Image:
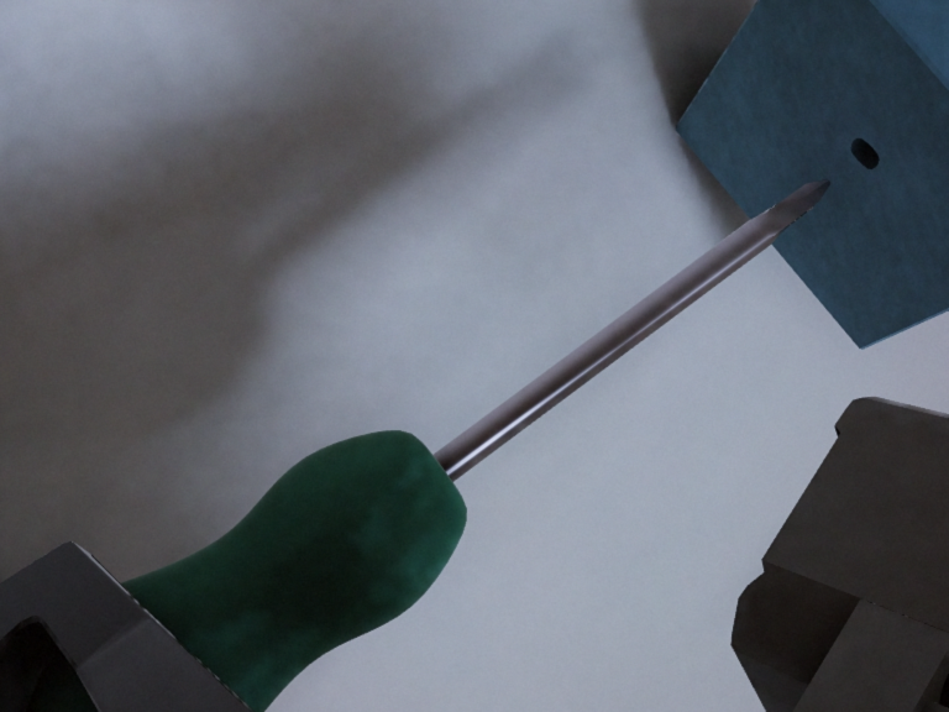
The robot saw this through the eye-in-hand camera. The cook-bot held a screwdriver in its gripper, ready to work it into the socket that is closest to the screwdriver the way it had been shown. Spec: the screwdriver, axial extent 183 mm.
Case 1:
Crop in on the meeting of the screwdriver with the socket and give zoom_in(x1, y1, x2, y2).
zoom_in(619, 0, 949, 330)
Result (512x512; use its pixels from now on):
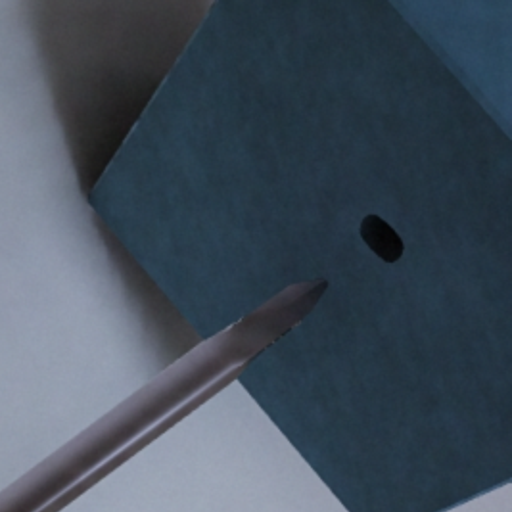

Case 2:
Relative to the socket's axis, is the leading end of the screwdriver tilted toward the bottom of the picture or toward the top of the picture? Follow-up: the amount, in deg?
2 deg down

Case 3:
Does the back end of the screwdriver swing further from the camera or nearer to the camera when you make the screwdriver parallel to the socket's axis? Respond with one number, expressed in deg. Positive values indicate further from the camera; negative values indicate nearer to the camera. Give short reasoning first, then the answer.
If it were straight, the screwdriver would be seen about 61° from end-on
It's seen about 63° from end-on
Its back end leans 63 - 61 = 2° further from the camera, so its leading end points nearer to the camera
Answer: -2

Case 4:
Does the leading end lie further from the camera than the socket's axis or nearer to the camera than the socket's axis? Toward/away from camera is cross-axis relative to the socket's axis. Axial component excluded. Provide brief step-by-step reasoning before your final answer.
Leading end at (325, 281), socket at (381, 238)
Gap along the axis ≈ 10.2 mm
Pushed straight in, it lands at (398, 223)
Its miss has a component of 22.9 px nearer to the camera
Scale that way ≈ 5.58 px/mm
Offset = 22.9 / 5.58 = 4.1 mm
Answer: nearer

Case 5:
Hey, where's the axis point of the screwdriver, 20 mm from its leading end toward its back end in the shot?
(171, 395)

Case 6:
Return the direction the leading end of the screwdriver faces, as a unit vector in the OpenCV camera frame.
[0.80, -0.58, 0.14]

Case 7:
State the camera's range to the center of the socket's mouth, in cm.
18.8 cm

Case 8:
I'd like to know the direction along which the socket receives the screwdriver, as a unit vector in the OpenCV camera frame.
[0.78, -0.60, 0.17]

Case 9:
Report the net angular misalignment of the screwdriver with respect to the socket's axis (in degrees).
3
